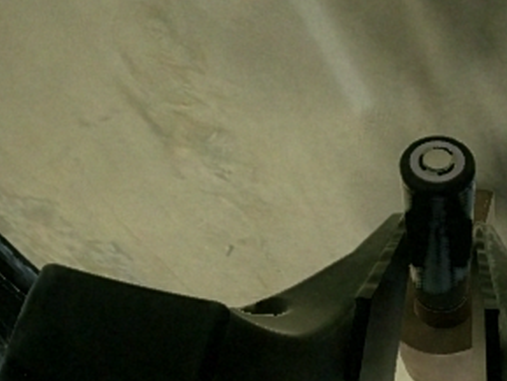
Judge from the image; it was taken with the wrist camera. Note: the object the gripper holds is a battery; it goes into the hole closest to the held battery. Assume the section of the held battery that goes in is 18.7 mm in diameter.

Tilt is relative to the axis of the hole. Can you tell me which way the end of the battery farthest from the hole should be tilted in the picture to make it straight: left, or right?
Left

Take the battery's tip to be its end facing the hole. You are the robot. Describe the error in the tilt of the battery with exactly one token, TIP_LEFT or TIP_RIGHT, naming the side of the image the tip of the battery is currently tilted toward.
TIP_LEFT

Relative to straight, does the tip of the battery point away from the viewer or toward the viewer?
away
